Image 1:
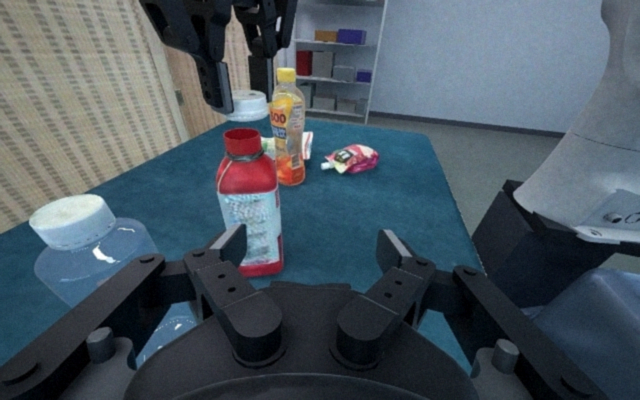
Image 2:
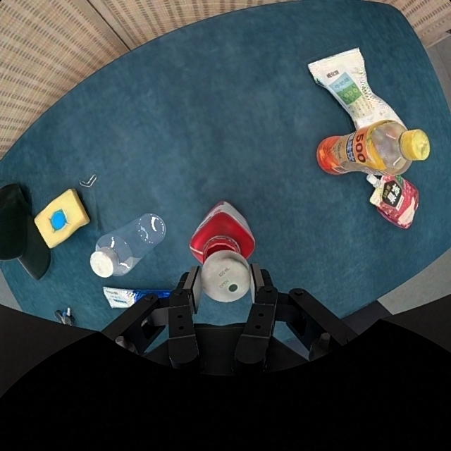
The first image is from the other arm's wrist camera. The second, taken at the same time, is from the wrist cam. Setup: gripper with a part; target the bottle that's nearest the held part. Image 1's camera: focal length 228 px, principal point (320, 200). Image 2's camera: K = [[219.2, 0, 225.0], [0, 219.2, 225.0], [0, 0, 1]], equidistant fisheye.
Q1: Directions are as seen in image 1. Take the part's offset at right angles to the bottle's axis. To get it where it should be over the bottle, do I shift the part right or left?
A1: left
